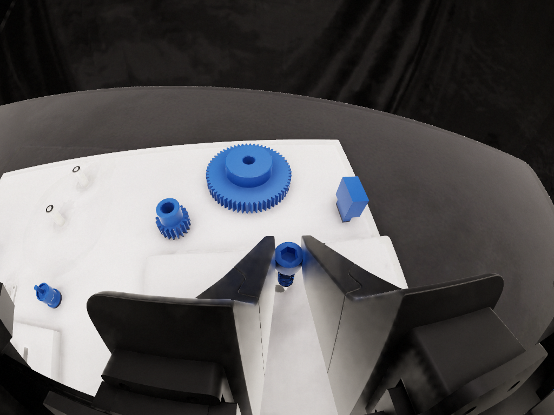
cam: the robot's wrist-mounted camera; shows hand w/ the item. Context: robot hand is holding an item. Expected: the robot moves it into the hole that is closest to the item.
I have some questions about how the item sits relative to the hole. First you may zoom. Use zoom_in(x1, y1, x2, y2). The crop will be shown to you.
zoom_in(230, 230, 330, 330)
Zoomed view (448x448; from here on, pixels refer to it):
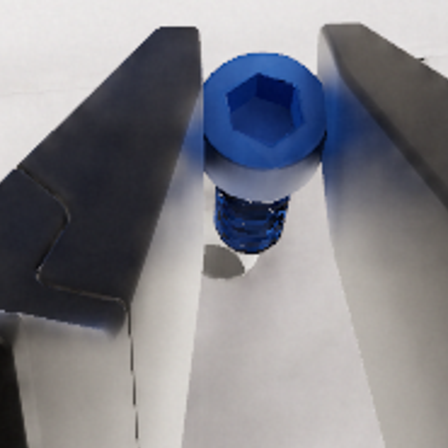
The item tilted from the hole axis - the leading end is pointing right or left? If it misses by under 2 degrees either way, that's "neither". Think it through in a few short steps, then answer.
Leading end at (248, 222)
20 mm back along its center line: (259, 145)
If it were straight, that would be at (272, 150)
The difference has a component of 14.5 px left
At about 10.31 px/mm, that's 14.5 / 10.31 = 1.4 mm
Its upper end leans asin(1.4 / 20) = 4° that way, so its leading end points right
Final answer: Right
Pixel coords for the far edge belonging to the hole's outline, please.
(232, 209)
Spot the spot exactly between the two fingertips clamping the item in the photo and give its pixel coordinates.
(249, 76)
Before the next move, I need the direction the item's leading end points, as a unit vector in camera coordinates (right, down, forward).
[-0.02, 0.62, 0.78]
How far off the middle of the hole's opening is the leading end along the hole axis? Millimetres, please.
7.3 mm
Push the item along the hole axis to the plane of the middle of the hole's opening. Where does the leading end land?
(241, 243)
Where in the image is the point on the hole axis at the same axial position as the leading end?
(227, 221)
